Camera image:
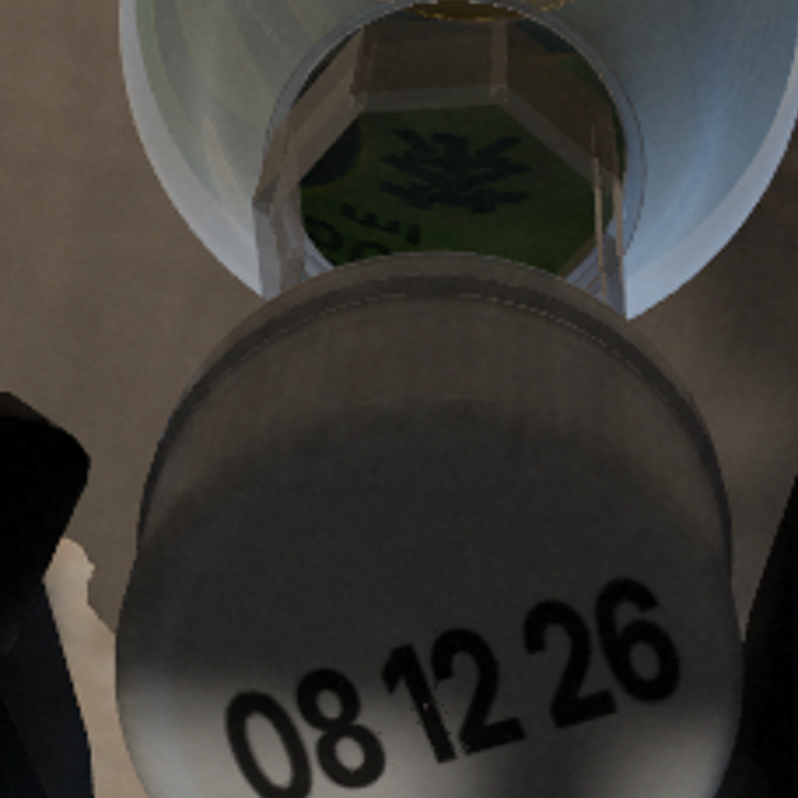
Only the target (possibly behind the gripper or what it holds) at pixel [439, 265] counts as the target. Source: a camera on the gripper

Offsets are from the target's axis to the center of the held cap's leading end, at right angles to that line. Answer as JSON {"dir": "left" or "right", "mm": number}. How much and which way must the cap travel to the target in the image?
{"dir": "left", "mm": 0.8}
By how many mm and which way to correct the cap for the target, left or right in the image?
0.8 mm left
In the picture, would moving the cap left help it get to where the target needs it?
Yes
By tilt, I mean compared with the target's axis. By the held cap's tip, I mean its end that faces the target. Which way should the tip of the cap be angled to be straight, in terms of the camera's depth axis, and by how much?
Toward the camera, 3°
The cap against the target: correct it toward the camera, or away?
toward the camera
